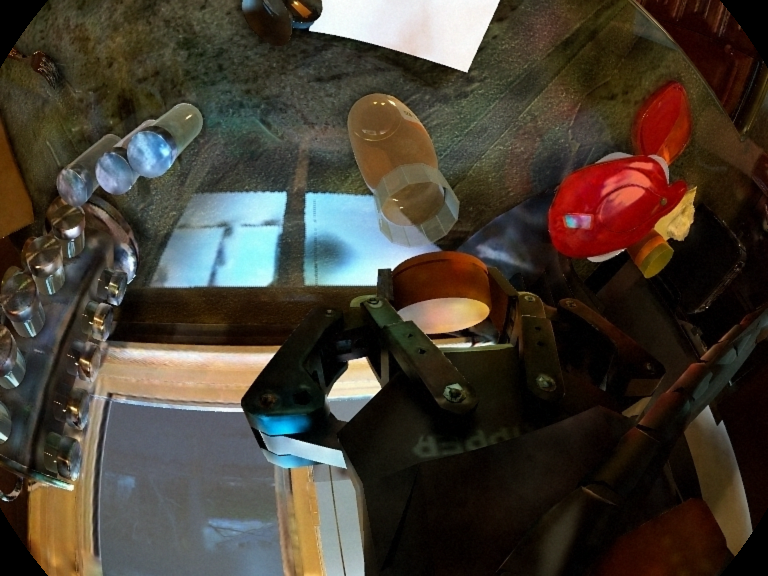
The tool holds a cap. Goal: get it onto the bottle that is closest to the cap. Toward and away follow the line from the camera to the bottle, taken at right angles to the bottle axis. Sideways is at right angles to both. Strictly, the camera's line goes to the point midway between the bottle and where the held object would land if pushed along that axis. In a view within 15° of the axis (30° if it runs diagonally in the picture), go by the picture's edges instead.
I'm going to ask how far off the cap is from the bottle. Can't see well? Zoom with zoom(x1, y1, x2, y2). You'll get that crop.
zoom(340, 120, 550, 330)
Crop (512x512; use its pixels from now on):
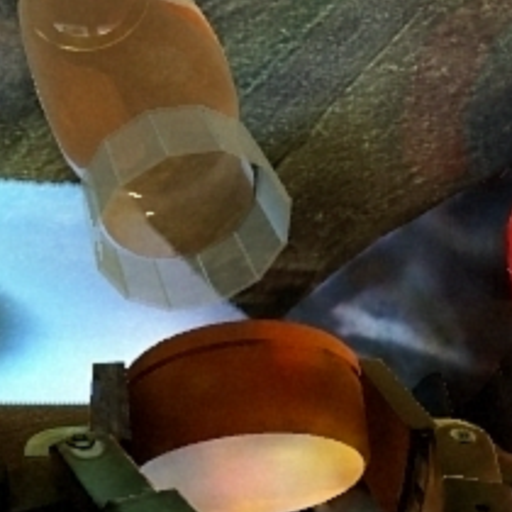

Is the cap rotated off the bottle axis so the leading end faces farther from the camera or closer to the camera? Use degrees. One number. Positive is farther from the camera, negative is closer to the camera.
-8

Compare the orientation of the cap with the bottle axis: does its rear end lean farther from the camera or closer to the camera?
Farther

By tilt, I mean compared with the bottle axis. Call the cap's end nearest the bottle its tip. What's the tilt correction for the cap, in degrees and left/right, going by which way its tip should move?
13° left

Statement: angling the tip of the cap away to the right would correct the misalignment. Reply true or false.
false

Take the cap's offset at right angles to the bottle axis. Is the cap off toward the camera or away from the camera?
away from the camera

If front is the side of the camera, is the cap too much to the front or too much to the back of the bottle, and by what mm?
Too much to the back, 20.0 mm.

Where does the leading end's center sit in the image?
[239, 384]

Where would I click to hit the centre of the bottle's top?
[195, 234]

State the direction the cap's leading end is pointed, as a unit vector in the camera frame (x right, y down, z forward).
[-0.01, -0.88, 0.47]

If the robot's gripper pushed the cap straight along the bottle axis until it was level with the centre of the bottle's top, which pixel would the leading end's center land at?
[205, 297]
